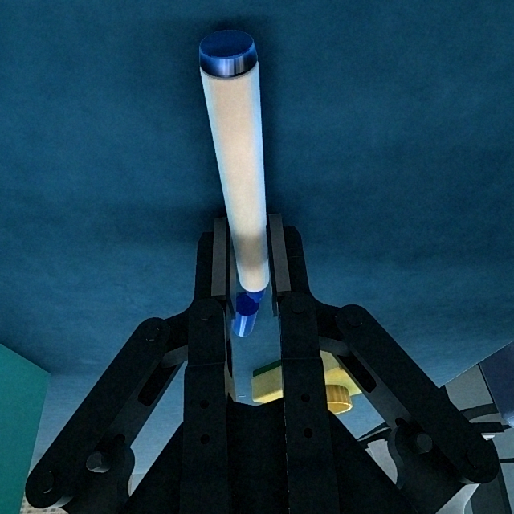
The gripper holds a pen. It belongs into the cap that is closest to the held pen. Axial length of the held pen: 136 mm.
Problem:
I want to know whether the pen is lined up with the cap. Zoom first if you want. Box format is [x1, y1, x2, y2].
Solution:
[200, 250, 300, 350]
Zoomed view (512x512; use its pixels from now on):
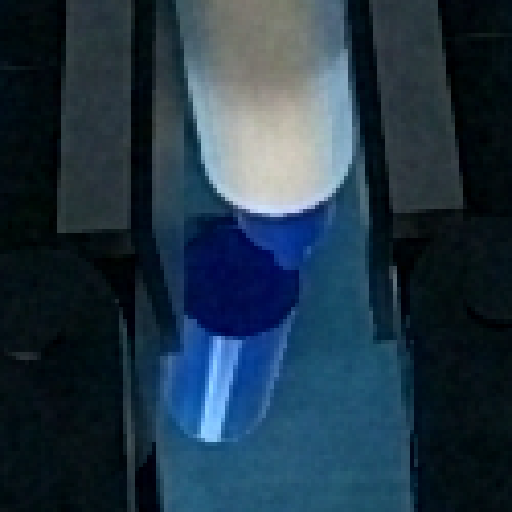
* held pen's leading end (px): [290, 252]
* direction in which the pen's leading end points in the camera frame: [0.05, 0.55, 0.83]
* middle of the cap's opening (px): [236, 280]
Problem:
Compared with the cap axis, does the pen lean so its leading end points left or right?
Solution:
right
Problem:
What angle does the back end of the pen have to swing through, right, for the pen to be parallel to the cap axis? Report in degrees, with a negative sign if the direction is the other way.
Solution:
8.5
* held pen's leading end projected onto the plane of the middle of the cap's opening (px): [284, 280]
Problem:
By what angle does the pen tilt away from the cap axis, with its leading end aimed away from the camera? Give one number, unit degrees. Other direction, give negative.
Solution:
3.0
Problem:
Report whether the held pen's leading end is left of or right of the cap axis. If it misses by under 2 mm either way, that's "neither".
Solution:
right
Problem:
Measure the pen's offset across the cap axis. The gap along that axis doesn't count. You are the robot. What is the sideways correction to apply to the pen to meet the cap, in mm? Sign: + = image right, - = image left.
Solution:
-5 mm
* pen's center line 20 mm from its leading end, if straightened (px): [310, 156]
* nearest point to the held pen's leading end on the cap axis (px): [241, 252]
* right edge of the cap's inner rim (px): [295, 291]
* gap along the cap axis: 6 mm
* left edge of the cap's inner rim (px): [177, 268]
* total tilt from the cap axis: 9.0°
